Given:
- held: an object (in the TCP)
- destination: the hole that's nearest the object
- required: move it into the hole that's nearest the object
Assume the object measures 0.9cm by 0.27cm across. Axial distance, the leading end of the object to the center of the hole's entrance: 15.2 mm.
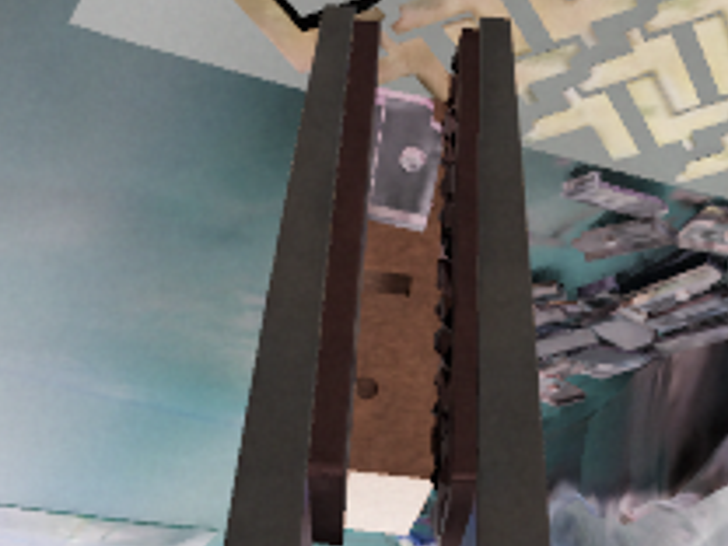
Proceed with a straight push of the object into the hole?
Not yet. Tilt the object's rear end 11° to the near side, pivoting on its leading end. Twist it 7° counterclockwise, as seen from its rear end. Shift the object 0.0021 m to the near side. Then slide it straight in.
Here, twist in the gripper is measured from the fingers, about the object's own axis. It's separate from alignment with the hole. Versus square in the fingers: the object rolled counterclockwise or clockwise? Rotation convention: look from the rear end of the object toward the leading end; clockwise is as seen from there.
clockwise
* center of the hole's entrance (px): [377, 281]
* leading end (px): [392, 217]
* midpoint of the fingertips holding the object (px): [412, 77]
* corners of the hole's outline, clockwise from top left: [344, 266], [412, 275], [410, 296], [341, 287]
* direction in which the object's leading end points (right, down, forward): [-0.16, 0.76, 0.63]
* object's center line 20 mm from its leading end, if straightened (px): [411, 134]
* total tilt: 11°
